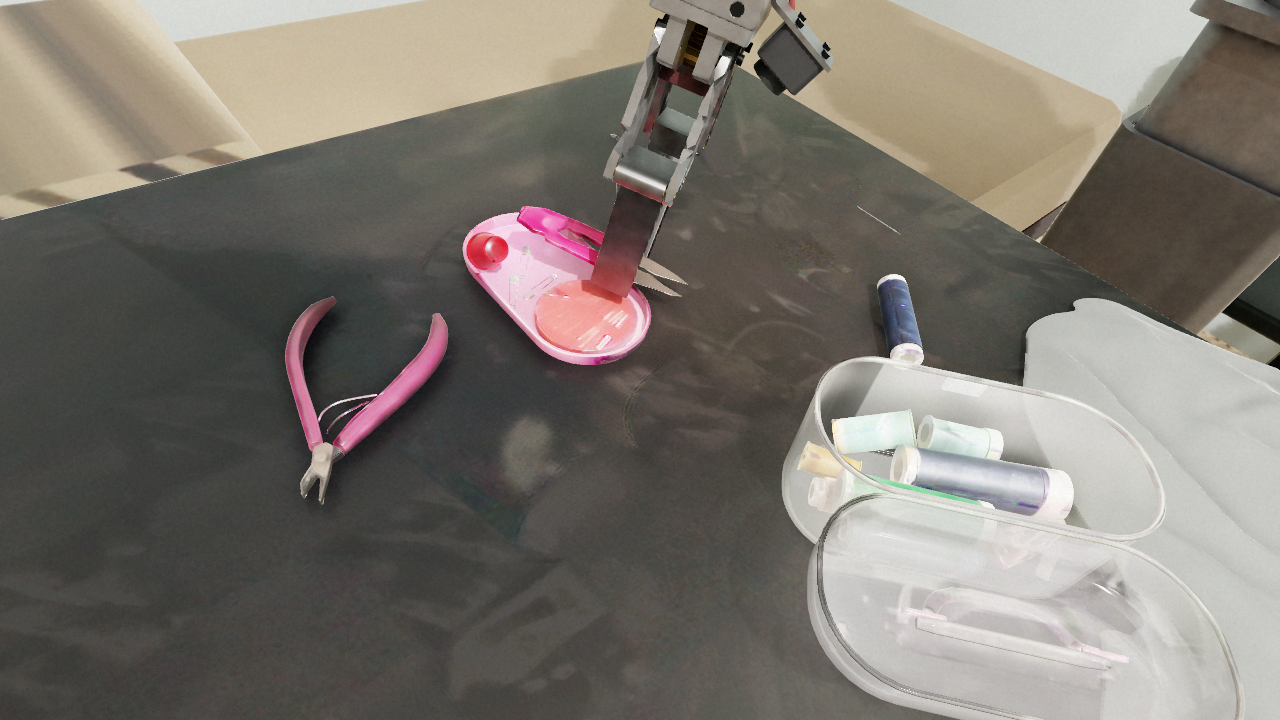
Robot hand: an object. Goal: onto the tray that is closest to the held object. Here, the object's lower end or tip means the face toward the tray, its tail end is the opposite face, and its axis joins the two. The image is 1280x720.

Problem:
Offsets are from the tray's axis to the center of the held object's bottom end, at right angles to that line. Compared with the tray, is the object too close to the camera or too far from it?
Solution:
Too far

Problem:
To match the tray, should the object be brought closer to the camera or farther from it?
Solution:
Closer

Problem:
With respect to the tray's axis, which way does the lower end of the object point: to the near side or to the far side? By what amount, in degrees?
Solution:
far side, 7°

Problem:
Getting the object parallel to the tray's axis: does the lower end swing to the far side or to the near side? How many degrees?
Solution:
near side, 7°

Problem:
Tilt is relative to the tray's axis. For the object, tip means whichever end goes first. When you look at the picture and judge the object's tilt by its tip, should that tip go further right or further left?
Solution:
The tip should go further right.

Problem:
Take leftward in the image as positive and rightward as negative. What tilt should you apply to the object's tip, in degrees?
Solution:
-11°

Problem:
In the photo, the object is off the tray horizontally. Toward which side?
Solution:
The right side

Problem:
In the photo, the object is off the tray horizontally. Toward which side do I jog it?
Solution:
The left side

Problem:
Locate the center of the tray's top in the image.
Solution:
(554, 277)

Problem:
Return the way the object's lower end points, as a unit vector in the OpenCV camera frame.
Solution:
[-0.30, 0.56, 0.77]

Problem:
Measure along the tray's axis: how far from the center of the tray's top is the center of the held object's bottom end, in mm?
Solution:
11.8 mm

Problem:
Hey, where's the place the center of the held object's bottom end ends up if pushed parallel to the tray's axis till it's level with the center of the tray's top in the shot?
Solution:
(600, 269)

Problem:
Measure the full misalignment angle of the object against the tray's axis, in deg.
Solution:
13°
